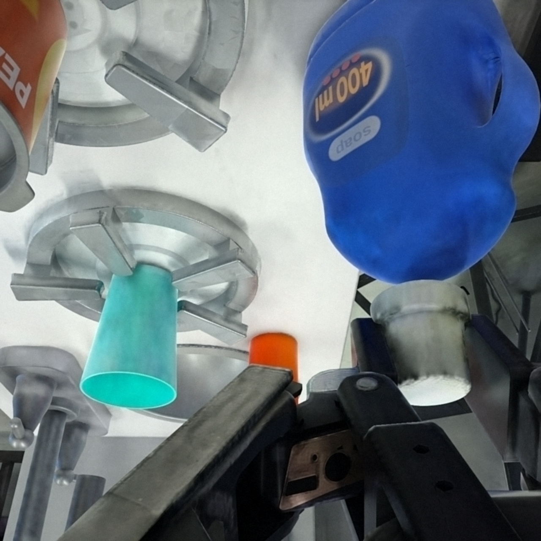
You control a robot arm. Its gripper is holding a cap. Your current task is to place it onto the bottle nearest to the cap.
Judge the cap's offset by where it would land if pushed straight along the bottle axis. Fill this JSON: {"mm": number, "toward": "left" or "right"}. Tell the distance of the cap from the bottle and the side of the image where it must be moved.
{"mm": 5.1, "toward": "right"}
